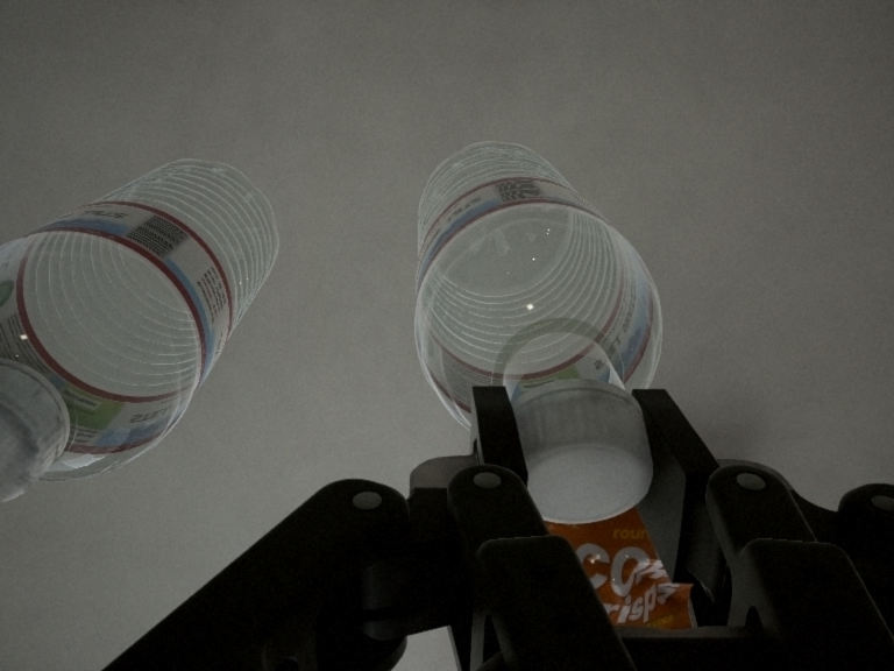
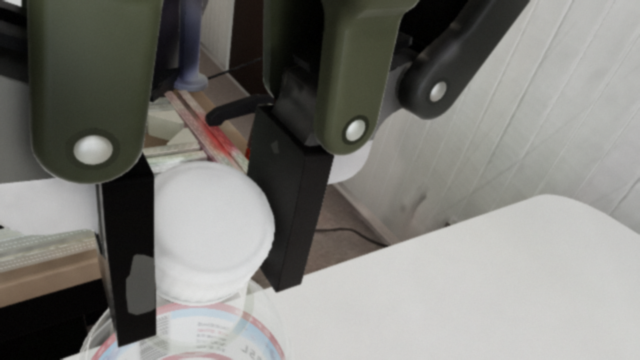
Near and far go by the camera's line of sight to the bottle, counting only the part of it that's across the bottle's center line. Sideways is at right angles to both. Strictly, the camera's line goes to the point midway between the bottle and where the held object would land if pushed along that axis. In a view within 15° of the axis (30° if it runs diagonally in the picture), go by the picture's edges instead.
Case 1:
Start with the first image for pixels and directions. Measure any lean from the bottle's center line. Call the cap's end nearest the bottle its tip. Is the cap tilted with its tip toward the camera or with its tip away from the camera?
It's tilted 22.7° with its tip toward the camera.

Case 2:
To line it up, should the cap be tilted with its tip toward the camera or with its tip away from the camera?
Tilt it 22.7° with its tip away from the camera.

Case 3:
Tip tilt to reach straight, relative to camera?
22.7° away from the camera.

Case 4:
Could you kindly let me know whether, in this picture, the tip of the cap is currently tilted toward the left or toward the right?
The tip is tilted toward the right.

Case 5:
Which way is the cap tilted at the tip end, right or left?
Right
